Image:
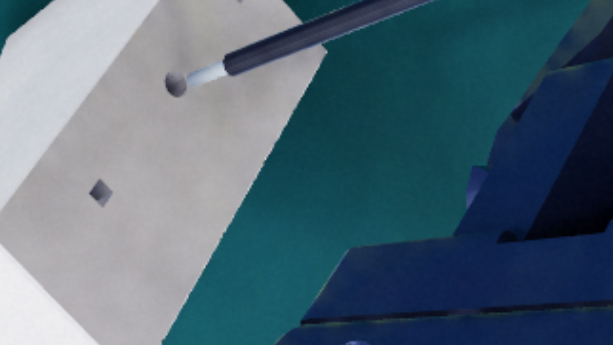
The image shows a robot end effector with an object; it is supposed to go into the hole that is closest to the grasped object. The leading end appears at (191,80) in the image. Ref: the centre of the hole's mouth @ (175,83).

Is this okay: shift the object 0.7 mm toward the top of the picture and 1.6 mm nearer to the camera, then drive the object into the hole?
No. Swing the object's rear end 4.5° toward the top of the picture, pivoting on its leading end. Then make that move, and slide it straight in.
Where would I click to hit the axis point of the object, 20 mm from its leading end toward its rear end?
(274,48)
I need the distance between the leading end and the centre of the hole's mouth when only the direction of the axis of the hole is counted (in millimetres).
2.1
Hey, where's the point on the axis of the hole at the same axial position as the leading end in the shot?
(183,79)
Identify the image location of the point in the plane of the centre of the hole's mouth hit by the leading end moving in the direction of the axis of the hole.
(183,84)
